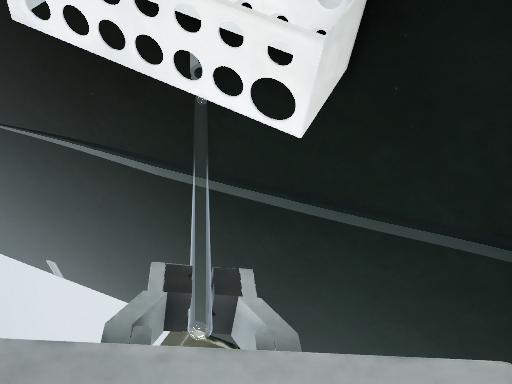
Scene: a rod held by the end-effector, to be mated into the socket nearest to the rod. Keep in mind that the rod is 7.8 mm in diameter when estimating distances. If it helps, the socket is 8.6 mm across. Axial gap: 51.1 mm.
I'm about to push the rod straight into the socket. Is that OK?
Yes. It's lined up and straight, so slide it straight in.
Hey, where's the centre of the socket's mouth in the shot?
[200, 73]
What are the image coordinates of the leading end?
[200, 98]
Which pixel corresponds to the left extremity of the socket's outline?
[194, 73]
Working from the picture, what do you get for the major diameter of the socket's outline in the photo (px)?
12 px
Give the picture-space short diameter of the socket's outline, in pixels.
11 px
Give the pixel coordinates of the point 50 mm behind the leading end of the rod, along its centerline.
[200, 131]
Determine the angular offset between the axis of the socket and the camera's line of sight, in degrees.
18 degrees
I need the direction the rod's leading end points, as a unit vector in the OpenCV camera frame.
[-0.09, -0.53, 0.84]
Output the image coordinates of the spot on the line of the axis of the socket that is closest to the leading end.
[201, 98]
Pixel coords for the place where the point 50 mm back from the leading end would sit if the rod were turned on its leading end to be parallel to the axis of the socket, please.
[202, 130]
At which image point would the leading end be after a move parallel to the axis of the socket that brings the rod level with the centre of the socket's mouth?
[199, 72]
